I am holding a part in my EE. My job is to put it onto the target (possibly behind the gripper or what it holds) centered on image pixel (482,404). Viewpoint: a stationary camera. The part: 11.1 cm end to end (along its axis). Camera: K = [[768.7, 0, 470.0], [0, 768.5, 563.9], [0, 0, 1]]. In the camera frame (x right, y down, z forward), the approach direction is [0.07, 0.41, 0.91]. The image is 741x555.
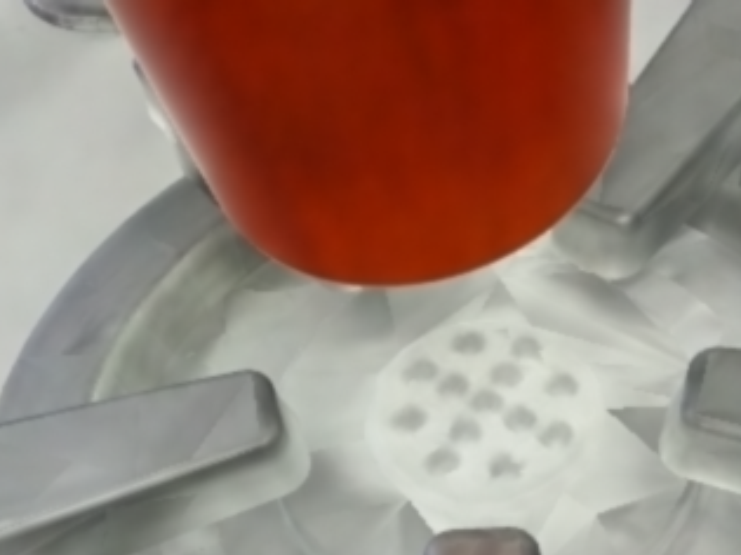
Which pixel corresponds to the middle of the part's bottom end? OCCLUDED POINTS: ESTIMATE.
(413, 121)
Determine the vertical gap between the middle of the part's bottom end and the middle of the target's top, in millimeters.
35.7 mm
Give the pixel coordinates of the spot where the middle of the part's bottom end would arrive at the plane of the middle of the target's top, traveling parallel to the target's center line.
(451, 381)
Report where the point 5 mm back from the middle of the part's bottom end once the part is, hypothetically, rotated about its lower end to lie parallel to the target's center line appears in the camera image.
(405, 62)
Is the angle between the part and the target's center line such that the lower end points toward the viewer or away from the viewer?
Away
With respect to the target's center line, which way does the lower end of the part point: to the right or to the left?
Right
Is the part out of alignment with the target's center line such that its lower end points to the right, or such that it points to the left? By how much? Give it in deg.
Right, 4°
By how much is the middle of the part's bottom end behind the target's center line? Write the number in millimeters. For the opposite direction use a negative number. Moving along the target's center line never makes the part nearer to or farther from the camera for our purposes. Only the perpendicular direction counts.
4.2
